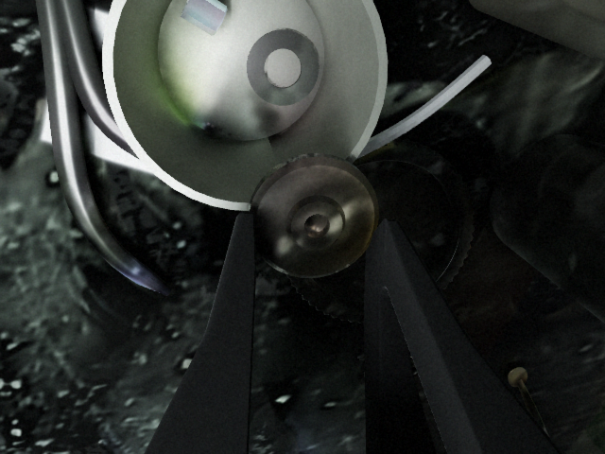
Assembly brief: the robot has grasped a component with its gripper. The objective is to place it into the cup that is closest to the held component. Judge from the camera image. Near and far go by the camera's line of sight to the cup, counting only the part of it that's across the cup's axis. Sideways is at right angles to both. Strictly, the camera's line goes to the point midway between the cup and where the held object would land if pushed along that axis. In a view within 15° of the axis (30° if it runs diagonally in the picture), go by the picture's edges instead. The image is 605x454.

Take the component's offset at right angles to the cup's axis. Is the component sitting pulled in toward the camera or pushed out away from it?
Pushed out away from the camera, 34.1 mm.
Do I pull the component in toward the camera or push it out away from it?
Pull it in toward the camera, 34.1 mm.
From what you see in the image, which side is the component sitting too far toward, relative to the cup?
The right
